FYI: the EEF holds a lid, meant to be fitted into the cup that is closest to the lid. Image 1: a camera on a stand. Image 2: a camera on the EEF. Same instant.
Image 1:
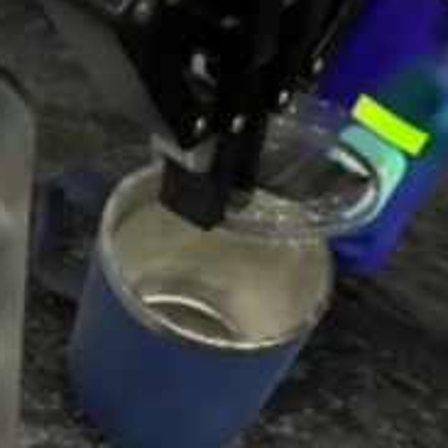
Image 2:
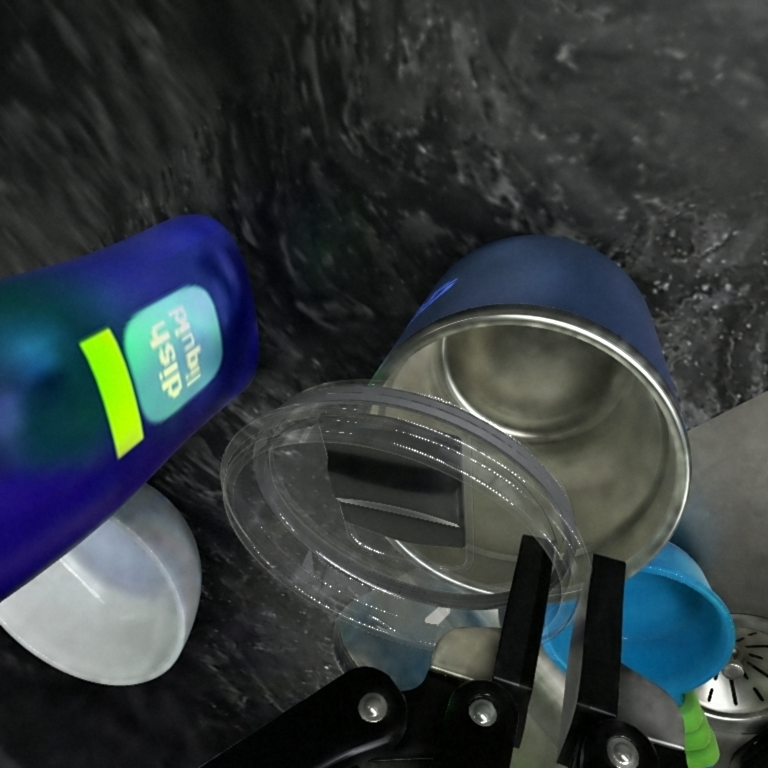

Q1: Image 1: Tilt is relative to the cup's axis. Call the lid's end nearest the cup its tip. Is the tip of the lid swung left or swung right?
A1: It's swung right.
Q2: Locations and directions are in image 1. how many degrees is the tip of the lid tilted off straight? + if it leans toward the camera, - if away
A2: +11.1°
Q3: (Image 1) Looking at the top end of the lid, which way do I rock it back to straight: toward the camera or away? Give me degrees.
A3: Toward the camera, 11.1°
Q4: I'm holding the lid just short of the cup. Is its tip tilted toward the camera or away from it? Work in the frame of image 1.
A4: Toward the camera.
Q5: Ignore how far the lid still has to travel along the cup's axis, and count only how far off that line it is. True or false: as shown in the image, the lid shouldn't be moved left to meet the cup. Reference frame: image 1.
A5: False
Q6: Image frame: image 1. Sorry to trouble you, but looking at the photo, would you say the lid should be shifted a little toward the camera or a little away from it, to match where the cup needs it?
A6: toward
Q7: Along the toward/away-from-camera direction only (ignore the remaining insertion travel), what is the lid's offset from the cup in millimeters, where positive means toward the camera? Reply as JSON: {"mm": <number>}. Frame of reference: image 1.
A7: {"mm": -22.1}
